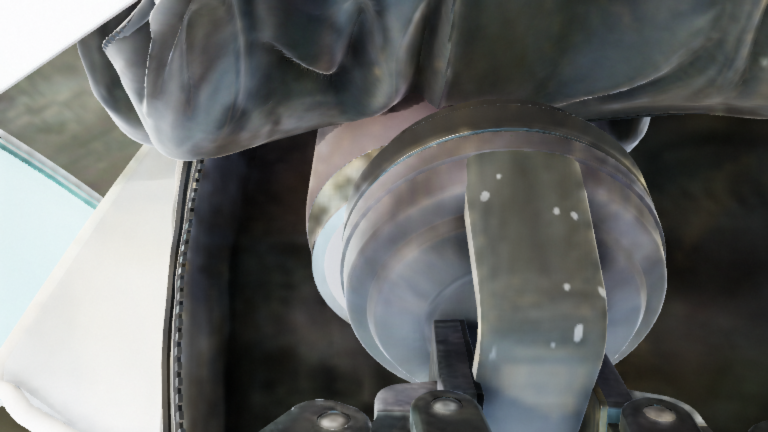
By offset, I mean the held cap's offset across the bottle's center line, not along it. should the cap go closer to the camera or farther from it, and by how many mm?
farther from the camera, 31.5 mm

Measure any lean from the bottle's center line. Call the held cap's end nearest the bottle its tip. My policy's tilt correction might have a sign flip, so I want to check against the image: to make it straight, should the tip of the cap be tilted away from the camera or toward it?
The tip should be tilted toward the camera.

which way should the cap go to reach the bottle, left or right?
left

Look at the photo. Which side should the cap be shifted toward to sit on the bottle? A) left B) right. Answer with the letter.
A

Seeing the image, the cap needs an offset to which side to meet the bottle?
The left
